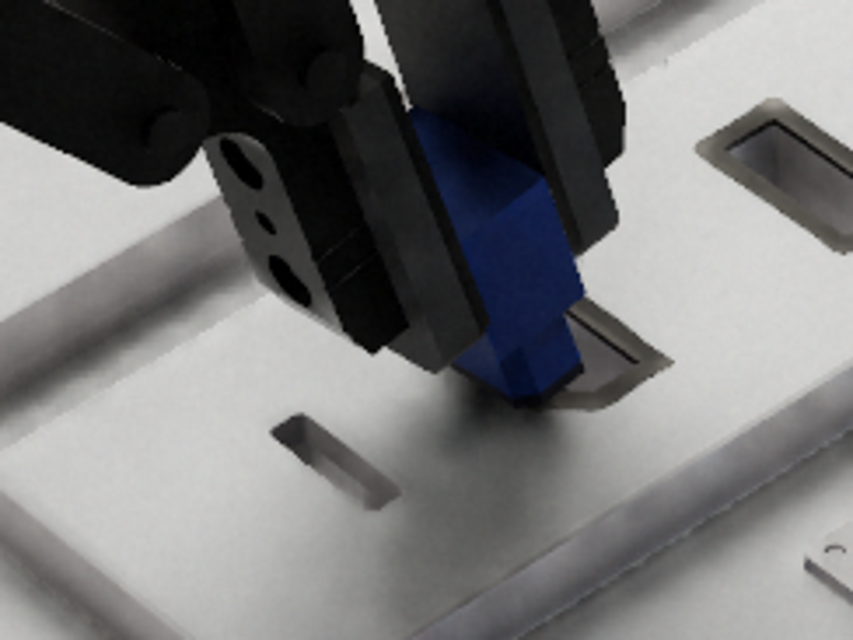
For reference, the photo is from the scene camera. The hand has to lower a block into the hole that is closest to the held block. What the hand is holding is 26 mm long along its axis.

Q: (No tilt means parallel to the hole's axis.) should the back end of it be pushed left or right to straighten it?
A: right
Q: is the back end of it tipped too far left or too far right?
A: left
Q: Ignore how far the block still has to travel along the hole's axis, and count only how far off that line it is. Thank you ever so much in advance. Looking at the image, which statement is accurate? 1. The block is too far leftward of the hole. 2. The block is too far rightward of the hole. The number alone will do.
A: 1
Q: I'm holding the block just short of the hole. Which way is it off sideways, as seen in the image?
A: Left.
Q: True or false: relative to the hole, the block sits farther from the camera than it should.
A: False
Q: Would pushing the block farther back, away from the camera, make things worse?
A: No
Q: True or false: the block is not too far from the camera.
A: True
